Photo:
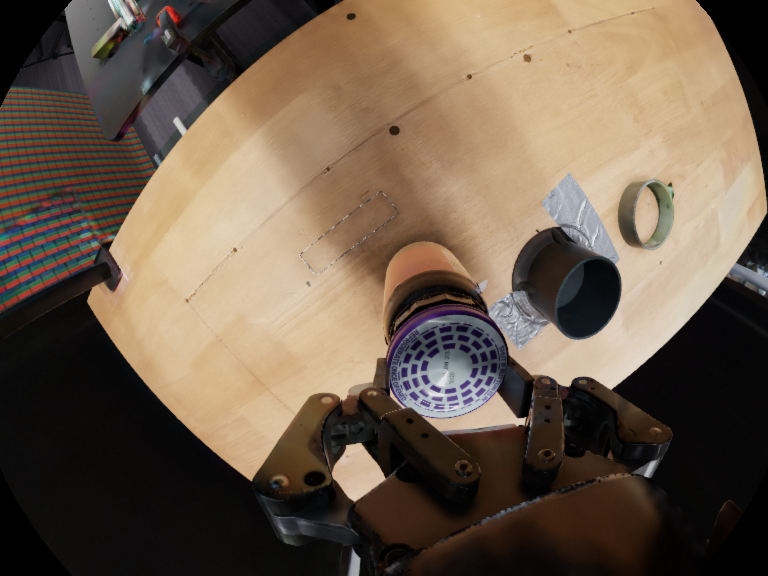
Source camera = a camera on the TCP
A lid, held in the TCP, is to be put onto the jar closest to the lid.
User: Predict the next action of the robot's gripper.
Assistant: Swing the lid's back end 3° left and 5° away from the camera, pivoting on its leading end. Move the lid 4.4 mm toward the camera. Then push it straight on.
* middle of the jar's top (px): [444, 349]
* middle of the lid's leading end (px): [447, 362]
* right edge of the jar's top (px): [495, 333]
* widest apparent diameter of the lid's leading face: 122 px
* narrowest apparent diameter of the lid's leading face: 104 px
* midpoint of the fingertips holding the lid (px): [442, 368]
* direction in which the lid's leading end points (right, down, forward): [0.01, -0.25, 0.97]
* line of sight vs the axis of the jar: 33°
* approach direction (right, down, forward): [0.03, -0.34, 0.94]
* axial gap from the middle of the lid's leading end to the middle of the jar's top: 6.7 mm
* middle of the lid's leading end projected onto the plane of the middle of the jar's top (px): [445, 355]
